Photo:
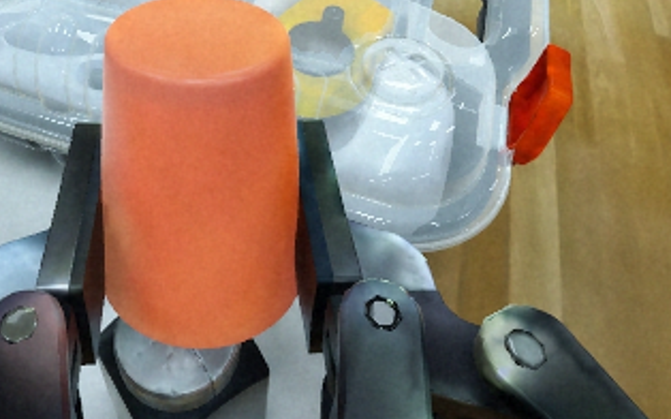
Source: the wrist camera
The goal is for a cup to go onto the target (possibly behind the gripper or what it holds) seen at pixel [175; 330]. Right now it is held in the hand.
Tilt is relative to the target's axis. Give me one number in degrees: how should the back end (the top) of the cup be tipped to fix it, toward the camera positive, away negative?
+14°
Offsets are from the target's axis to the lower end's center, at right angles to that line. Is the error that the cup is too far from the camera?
No
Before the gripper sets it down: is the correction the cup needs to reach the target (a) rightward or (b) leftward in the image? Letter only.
b
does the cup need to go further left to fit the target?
yes
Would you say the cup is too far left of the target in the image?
No
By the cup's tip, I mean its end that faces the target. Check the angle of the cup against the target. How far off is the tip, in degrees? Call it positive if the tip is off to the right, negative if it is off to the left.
-3°
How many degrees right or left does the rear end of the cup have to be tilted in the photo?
3° left.
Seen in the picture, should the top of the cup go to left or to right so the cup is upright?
left
